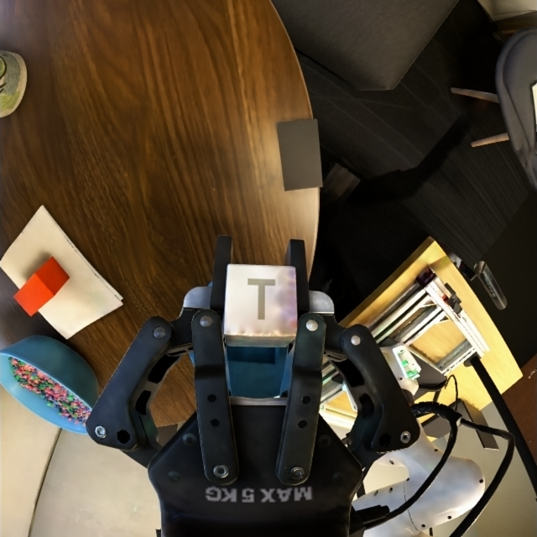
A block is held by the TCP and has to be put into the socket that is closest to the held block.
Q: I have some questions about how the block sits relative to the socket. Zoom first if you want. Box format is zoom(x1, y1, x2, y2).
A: zoom(180, 250, 340, 410)
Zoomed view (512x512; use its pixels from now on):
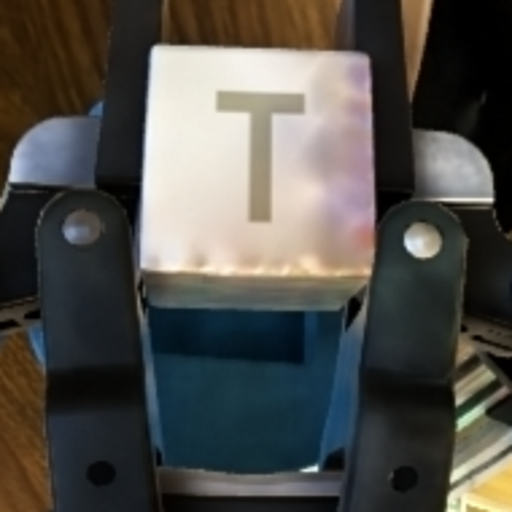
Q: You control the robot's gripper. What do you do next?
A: Tilt the block's rear end 10° away from the camera, pivoting on its leading end. Turn it 3° clockwise, as seen from its rear end. Shift the block 2.2 mm toward the camera. Then push it straight in.
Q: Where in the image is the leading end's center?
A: [246, 214]
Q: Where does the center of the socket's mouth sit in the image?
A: [231, 273]
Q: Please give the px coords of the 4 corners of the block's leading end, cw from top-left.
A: [157, 119], [338, 125], [341, 311], [148, 307]
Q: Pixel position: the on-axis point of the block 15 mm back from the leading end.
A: [251, 188]
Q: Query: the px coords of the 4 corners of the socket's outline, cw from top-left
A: [153, 185], [318, 200], [315, 364], [136, 351]
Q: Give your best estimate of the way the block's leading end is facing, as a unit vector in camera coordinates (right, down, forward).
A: [-0.08, 0.41, 0.91]
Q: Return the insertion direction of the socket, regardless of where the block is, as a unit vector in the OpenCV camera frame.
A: [-0.14, 0.56, 0.82]
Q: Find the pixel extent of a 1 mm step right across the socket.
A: 5.7
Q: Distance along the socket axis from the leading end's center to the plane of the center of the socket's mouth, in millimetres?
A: 21.2 mm
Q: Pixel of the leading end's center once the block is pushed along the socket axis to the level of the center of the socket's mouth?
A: [234, 262]
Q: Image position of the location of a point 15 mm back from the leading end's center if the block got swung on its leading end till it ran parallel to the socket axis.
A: [257, 171]
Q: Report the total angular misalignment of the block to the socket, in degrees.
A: 10
